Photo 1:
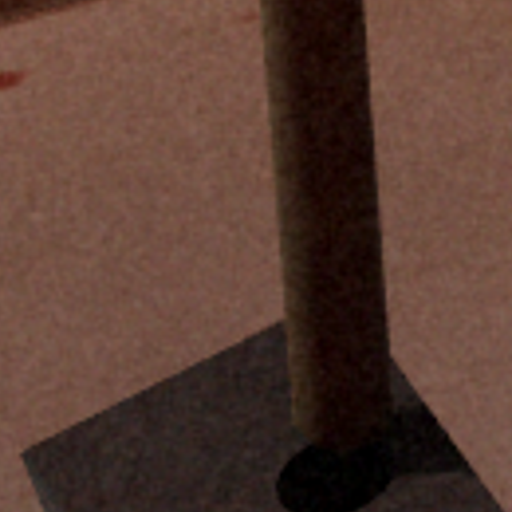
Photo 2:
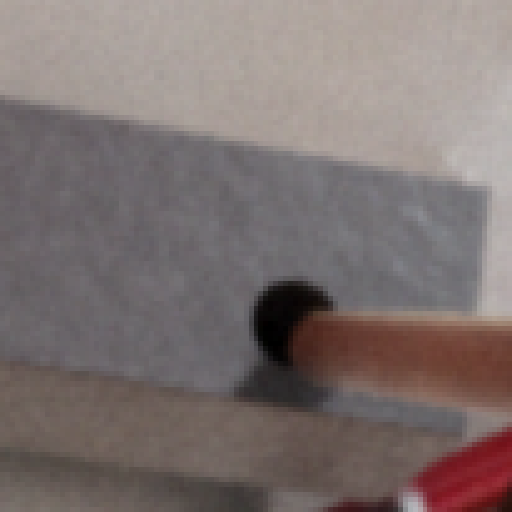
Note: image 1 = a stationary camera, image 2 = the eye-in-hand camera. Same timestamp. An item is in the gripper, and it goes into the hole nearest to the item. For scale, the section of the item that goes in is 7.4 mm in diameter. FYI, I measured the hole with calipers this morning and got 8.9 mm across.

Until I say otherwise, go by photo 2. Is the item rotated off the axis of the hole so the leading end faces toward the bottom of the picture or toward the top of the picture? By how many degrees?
14 degrees up
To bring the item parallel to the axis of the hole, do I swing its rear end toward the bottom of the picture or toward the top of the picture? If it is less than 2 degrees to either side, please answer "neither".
Up
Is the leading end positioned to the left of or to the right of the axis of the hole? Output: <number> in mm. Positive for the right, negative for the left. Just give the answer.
3
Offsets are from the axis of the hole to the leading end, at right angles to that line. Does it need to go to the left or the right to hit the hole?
left
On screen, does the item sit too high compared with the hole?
No
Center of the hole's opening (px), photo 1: x=335, y=476
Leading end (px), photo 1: x=344, y=428
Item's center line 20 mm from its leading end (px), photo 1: x=326, y=194
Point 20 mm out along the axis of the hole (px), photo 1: x=257, y=272
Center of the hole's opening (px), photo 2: x=295, y=323
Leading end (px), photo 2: x=322, y=347
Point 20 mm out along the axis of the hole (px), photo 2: x=338, y=272
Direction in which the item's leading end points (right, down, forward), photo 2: [-0.26, 0.08, 0.96]
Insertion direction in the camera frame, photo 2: [-0.25, 0.33, 0.91]
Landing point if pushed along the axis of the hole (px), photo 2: x=319, y=350
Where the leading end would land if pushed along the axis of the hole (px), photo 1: x=349, y=440
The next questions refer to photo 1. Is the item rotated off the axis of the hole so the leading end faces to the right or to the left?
Left
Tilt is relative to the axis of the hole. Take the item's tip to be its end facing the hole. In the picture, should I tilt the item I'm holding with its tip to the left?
No
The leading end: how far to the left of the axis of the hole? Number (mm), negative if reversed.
-2
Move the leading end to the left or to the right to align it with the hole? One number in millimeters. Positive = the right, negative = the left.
-2
